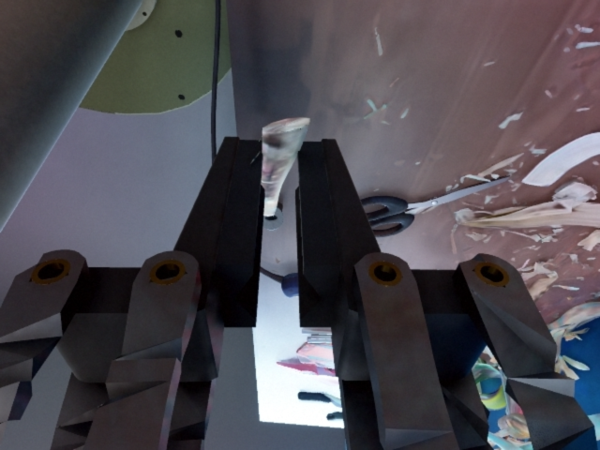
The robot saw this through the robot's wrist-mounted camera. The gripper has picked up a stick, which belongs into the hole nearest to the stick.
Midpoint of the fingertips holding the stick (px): [280, 173]
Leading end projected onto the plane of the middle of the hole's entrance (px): [268, 214]
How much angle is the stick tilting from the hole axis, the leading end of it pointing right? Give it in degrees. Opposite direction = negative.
-1
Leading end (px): [268, 213]
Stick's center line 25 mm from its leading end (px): [269, 210]
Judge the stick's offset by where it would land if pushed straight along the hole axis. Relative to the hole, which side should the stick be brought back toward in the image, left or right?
Right
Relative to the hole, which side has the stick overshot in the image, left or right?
Left
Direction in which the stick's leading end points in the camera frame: [-0.10, 0.06, 0.99]
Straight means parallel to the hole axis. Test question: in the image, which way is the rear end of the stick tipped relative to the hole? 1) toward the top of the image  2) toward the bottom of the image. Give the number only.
1
